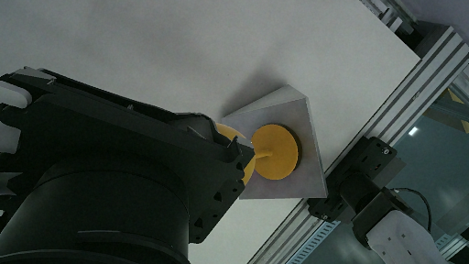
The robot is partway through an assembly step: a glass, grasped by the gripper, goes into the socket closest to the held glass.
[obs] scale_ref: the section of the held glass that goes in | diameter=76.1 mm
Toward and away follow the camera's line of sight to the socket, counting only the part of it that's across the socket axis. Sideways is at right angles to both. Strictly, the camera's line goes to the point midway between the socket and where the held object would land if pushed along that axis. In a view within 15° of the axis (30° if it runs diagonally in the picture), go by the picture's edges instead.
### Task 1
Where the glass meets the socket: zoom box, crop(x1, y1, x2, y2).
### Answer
crop(210, 90, 310, 190)
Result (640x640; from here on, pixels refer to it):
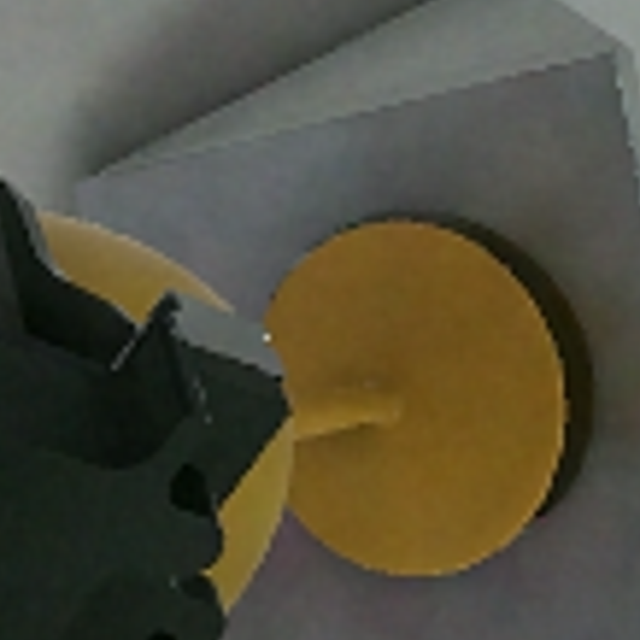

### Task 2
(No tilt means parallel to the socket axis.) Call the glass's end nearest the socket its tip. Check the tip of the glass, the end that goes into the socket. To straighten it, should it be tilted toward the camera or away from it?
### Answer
Away from it

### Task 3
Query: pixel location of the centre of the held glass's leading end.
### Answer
[398, 398]

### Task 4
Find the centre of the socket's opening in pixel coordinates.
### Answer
[416, 385]

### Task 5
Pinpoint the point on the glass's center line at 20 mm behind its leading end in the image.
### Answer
[350, 406]

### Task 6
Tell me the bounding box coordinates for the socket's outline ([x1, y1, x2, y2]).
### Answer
[256, 209, 595, 556]

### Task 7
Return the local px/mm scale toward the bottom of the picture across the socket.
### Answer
4.6

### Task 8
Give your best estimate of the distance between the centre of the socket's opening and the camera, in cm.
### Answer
33.7 cm

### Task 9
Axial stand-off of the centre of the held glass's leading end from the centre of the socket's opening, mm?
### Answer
Unclear at this size: probably 4 to 39 mm. A closer look would settle it.

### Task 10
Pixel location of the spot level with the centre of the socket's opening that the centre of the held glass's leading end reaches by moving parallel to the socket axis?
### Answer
[416, 387]
